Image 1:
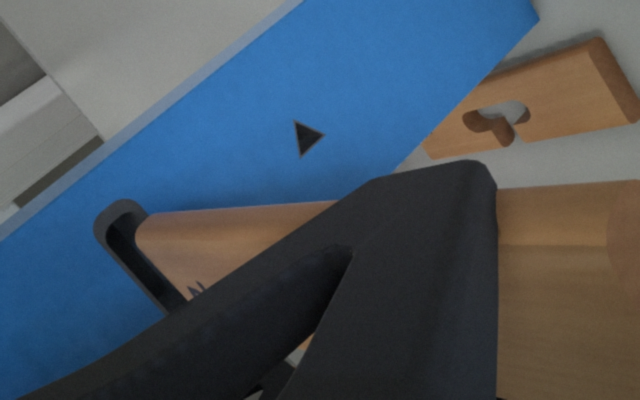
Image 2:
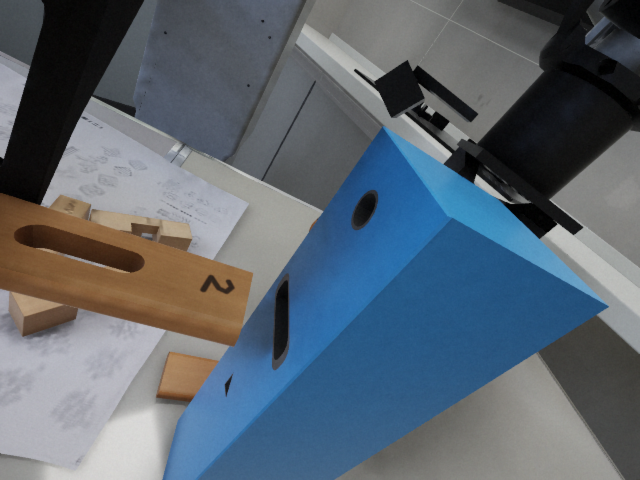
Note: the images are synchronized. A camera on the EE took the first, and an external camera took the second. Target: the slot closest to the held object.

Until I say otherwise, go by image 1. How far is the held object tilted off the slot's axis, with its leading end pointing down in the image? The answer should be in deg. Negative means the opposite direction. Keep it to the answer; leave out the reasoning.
3
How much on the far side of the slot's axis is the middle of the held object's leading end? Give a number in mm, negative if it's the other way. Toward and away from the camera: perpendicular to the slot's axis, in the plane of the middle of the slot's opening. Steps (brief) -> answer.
Image 1: leading end at (191, 272), slot at (161, 270)
Image 2: leading end at (244, 306), slot at (281, 316)
Let g be the gap along the axis, d the offset away from image 1's camera, and s the offset downward in image 1
s ≈ -1.0 mm
In image 1 it looks 5.5 mm out along the axis: 0.29 g + 0.96 d + 0.01 s = 5.5
In image 2 it looks 12.0 mm out along the axis: 0.94 g + 0.33 d - 0.08 s = 12.0
Solving: g = 11.9 mm, d = 2.1 mm
So: 2.1
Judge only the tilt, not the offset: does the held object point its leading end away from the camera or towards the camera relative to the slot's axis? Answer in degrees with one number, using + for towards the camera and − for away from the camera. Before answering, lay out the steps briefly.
Leading end at (191, 272)
50 mm back along its center line: (355, 289)
If it were straight, that would be at (317, 301)
The difference has a component of 36.4 px away from the camera
At about 6.52 px/mm, that's 36.4 / 6.52 = 5.6 mm
Its tail end leans asin(5.6 / 50) = 6° that way, so its leading end points towards the camera
So: 6
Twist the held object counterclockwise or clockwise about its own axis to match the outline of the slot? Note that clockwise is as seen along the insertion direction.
Clockwise
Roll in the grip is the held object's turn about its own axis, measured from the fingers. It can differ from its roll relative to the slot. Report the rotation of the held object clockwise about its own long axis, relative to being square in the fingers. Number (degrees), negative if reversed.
-1
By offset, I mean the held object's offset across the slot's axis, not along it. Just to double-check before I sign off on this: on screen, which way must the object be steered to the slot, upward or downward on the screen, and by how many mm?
Downward, 1.0 mm
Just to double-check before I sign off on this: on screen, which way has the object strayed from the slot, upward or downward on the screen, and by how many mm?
Upward, 1.0 mm
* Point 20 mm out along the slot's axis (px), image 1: (192, 278)
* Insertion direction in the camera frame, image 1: [-0.49, 0.02, 0.87]
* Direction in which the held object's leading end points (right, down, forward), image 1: [-0.60, 0.04, 0.80]
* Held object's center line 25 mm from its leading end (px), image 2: (161, 282)
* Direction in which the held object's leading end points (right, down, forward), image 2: [0.91, 0.33, 0.26]
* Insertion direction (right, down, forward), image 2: [0.85, 0.37, 0.37]
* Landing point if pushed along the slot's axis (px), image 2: (278, 317)
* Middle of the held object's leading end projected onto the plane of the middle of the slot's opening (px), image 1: (172, 268)
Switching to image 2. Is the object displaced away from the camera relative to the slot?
Yes
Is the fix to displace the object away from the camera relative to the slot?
No
